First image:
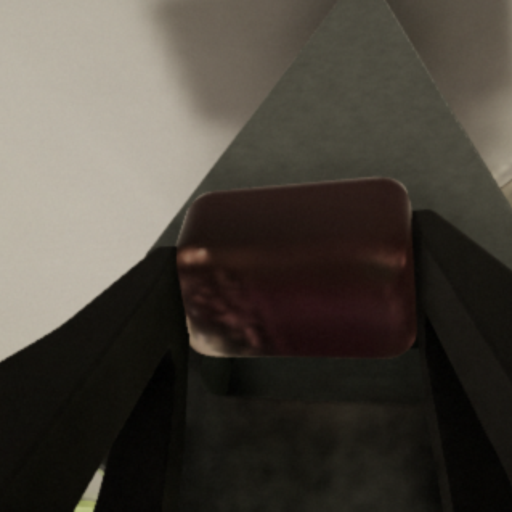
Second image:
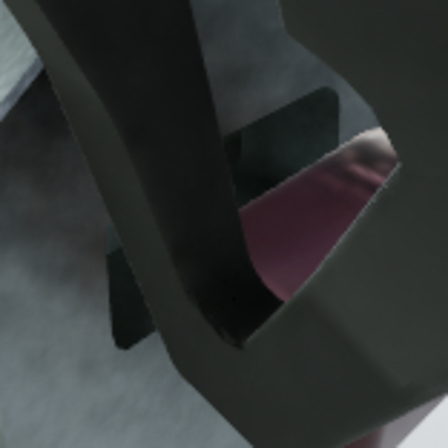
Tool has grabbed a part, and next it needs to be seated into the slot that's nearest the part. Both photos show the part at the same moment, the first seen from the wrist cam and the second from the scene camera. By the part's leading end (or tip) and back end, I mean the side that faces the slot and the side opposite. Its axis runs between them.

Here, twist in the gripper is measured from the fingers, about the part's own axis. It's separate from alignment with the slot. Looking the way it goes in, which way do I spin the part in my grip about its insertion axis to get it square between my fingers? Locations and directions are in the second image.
Counterclockwise
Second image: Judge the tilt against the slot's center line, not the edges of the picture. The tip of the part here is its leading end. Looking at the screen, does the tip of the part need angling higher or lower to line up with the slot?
Lower
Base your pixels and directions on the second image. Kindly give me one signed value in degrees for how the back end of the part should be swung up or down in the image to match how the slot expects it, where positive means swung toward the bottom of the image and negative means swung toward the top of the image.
-7°
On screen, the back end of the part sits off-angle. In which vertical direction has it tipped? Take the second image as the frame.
Down
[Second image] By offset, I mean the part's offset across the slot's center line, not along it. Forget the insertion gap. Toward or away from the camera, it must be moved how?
Toward the camera
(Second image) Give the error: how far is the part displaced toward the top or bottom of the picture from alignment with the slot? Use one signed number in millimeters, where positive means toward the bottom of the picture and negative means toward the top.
+0.7 mm
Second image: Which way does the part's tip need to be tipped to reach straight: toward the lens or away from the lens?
Away from the lens, by 7°.
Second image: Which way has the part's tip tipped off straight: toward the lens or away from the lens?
Toward the lens, by 7°.
